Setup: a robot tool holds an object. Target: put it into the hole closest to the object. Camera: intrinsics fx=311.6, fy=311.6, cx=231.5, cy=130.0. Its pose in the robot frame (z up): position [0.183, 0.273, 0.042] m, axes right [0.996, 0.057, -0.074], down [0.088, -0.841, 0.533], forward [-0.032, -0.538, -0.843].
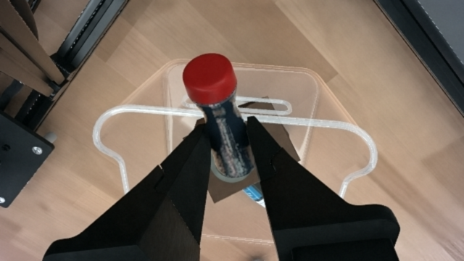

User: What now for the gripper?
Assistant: Swing the object's back end 9° to the right and 30° toward the bottom of the picture, pivoting on its leading end. Shift the object 4.6 mm to the left and 2.4 mm toward the bottom of the picture. Then slide it straight in.
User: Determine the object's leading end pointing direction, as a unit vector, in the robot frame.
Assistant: [0.20, -0.89, -0.40]
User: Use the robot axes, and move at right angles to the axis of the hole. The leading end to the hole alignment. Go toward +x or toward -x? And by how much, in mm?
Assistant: -x, 4.4 mm
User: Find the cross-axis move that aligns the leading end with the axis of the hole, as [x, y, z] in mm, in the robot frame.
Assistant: [-4.4, -2.2, 1.6]
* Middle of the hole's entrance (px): (231, 159)
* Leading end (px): (236, 158)
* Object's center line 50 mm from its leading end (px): (214, 93)
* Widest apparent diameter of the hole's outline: 36 px
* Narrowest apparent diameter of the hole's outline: 36 px
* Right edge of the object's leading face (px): (258, 156)
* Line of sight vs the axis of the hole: 2°
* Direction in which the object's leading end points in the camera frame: [0.18, 0.56, 0.81]
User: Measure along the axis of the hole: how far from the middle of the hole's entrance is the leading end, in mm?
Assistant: Can't tell exactly from nearly end-on: probably 57 to 81 mm. A side view would help.
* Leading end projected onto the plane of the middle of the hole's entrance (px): (237, 156)
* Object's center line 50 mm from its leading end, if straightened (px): (235, 160)
